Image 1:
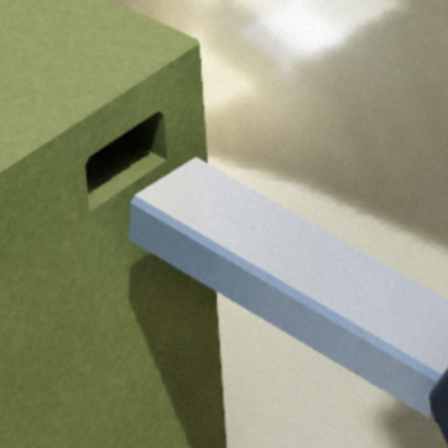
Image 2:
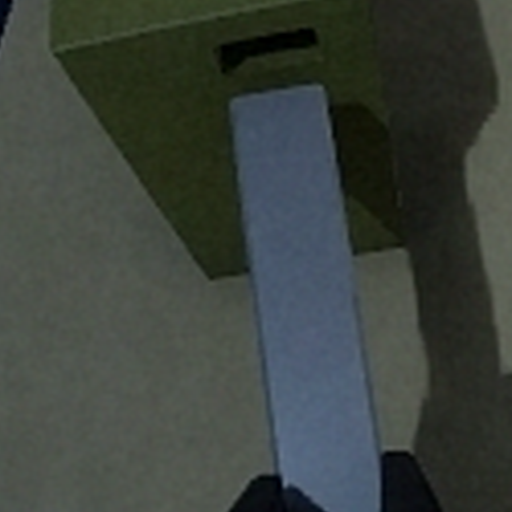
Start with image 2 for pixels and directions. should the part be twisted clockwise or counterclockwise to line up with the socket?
counterclockwise
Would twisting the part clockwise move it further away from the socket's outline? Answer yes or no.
Yes
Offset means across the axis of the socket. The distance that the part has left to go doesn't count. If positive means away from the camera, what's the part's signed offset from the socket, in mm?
+3 mm
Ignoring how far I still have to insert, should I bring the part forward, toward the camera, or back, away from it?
I should bring it forward.
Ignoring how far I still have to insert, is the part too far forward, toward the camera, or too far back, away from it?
It's too far back.
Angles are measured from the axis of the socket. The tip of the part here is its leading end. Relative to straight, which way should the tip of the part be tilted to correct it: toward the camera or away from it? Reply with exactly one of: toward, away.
away
